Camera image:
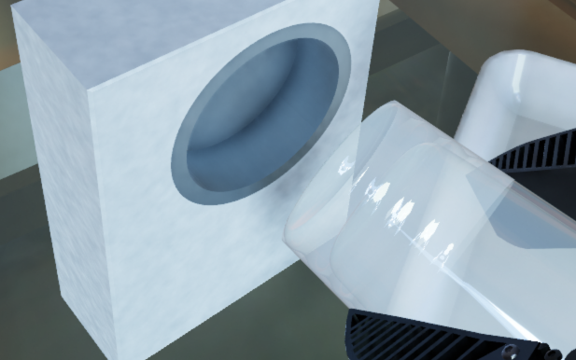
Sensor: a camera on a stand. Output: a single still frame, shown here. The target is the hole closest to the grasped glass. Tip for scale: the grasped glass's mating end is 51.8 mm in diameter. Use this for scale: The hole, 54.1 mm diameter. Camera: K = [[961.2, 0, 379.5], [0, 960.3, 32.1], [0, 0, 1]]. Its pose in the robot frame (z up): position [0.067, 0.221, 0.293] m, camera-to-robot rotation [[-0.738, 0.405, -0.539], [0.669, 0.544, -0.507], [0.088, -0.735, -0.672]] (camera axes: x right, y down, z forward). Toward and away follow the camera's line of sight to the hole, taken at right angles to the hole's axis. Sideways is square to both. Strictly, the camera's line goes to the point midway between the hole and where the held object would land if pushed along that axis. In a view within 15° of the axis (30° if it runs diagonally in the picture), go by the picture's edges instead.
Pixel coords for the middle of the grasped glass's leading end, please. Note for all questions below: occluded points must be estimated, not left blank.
(338,169)
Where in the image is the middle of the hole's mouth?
(266,116)
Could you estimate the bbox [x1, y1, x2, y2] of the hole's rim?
[186, 38, 338, 191]
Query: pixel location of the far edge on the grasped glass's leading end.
(348,181)
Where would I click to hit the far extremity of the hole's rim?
(300,148)
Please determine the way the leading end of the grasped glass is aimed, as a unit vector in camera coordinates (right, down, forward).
[-0.77, -0.59, 0.23]
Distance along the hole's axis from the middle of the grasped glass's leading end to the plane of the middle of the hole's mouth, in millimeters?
27 mm
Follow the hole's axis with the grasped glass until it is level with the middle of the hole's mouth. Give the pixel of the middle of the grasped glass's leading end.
(278,111)
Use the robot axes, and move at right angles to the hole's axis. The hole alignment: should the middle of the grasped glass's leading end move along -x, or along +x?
+x
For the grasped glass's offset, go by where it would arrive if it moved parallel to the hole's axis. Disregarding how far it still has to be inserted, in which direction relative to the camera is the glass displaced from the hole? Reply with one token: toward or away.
away
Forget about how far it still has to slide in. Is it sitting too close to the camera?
No
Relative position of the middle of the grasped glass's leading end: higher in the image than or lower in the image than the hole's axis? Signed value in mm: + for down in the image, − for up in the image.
-3
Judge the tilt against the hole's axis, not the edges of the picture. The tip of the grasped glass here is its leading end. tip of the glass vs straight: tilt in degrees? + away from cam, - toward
-17°
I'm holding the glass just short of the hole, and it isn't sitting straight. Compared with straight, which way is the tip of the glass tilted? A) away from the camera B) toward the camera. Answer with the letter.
B
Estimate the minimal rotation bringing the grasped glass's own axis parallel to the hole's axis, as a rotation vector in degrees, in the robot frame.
[12, 0, -12]
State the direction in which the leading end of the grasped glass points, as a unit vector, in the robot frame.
[0.20, -0.96, 0.21]
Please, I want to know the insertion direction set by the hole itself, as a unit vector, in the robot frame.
[0.00, -1.00, 0.00]
